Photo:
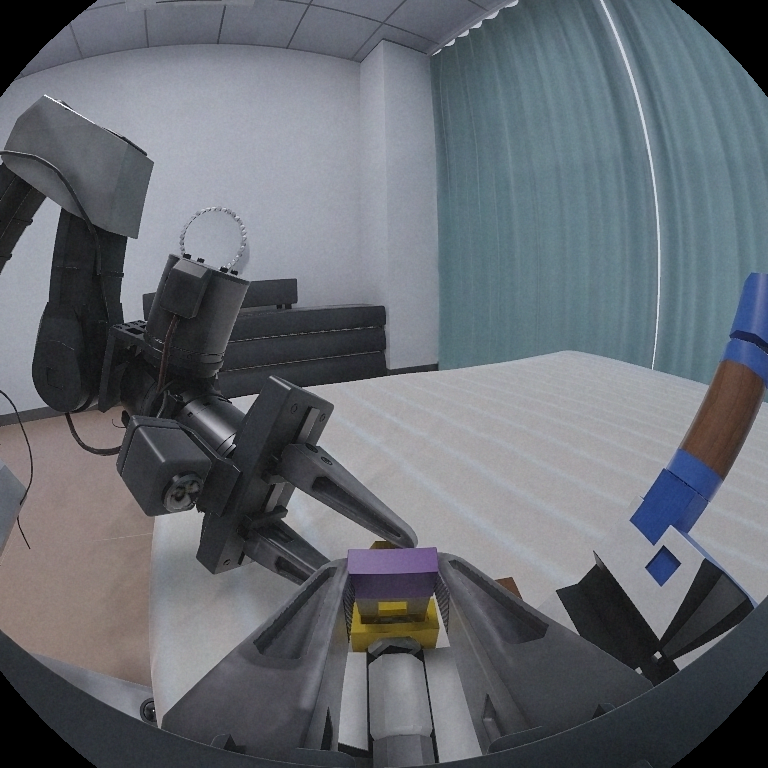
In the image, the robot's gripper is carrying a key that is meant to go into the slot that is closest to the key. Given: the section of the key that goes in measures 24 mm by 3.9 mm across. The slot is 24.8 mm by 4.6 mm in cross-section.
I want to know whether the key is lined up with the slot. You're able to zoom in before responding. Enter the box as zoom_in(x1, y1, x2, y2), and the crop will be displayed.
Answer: zoom_in(320, 460, 500, 640)
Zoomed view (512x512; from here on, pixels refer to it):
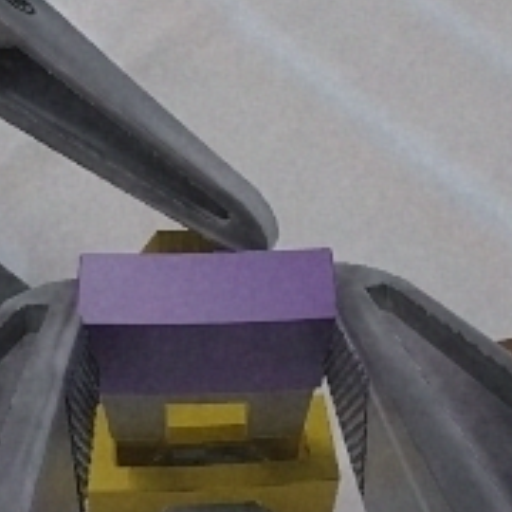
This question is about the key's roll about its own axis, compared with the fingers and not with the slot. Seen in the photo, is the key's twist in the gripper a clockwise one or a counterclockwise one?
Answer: It's a clockwise twist.
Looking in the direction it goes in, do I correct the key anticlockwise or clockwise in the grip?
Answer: anticlockwise
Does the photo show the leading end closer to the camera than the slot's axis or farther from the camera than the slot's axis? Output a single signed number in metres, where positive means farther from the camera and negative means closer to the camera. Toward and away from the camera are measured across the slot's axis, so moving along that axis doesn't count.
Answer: 0.0003
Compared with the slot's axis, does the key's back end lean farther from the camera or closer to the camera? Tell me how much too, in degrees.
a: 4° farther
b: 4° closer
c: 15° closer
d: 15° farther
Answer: c
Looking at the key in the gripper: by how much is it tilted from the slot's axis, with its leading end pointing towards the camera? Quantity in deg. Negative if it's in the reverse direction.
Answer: -15
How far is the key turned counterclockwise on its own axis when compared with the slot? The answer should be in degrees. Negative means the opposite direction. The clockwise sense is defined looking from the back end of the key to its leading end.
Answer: -2
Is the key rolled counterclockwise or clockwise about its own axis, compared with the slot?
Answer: Clockwise
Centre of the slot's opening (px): (210, 445)
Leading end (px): (206, 433)
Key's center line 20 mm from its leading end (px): (206, 377)
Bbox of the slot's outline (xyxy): [113, 420, 308, 466]
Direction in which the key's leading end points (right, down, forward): [0.02, 0.86, 0.52]
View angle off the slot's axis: 34°
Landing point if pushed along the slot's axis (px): (206, 443)
